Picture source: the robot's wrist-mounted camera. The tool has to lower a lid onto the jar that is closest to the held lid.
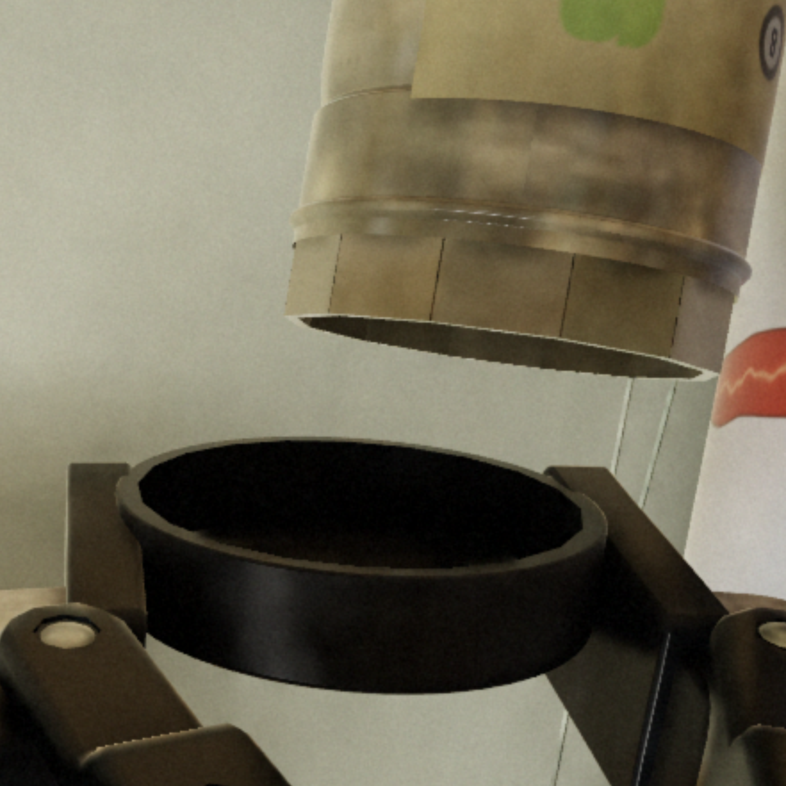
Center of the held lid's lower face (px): (355, 495)
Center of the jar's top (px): (494, 348)
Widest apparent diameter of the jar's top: 436 px
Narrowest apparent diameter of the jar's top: 34 px
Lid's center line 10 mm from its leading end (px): (348, 585)
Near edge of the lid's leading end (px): (338, 573)
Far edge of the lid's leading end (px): (368, 438)
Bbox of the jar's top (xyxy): [285, 313, 717, 380]
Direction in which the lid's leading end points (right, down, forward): [0.02, -0.96, -0.29]
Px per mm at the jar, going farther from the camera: 0.8
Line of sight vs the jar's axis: 86°
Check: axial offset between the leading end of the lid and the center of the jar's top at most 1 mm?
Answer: No
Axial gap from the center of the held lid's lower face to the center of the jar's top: 17 mm
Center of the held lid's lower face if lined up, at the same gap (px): (466, 512)
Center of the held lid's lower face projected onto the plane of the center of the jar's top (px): (383, 330)
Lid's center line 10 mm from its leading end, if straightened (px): (340, 589)
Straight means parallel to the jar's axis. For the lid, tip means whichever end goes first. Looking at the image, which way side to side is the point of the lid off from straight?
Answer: Left
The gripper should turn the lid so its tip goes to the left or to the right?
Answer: So the tip goes to the right.
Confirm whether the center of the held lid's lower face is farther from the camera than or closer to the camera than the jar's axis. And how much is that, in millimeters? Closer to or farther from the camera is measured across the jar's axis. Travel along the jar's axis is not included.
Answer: Closer, 3 mm
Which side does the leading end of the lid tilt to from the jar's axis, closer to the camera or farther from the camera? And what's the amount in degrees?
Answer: Closer, 15°
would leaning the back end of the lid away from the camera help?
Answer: no
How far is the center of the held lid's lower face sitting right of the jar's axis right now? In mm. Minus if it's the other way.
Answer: -11
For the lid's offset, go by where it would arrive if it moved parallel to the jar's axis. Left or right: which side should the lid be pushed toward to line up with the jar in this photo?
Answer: right
